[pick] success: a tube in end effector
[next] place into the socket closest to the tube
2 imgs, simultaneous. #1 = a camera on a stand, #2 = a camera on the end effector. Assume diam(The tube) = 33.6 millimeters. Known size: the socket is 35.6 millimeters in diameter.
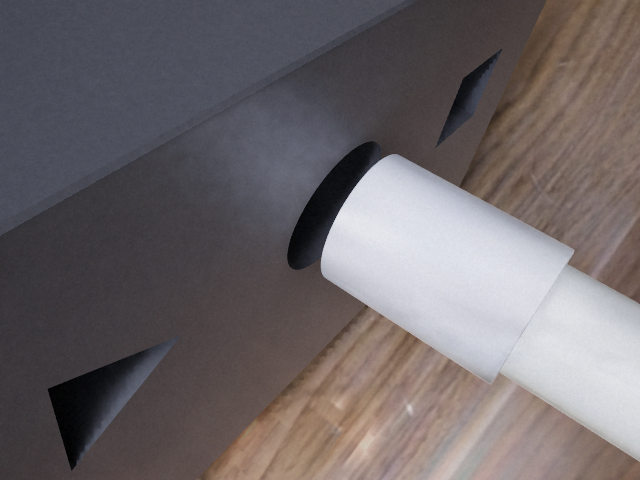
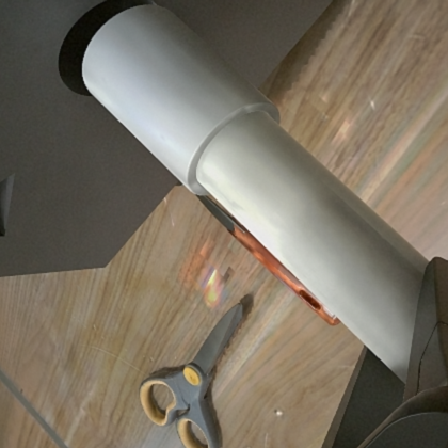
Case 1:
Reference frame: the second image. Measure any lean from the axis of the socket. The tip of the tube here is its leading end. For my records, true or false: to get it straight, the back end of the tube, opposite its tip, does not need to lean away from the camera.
False
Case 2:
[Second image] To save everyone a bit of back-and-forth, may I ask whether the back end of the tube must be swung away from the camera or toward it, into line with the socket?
Away
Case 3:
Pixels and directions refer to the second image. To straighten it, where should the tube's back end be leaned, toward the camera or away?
It should be leaned away from the camera.
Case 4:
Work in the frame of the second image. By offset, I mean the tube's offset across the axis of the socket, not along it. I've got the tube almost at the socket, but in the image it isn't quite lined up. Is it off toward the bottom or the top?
top
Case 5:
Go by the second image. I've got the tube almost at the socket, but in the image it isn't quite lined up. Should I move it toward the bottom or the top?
bottom
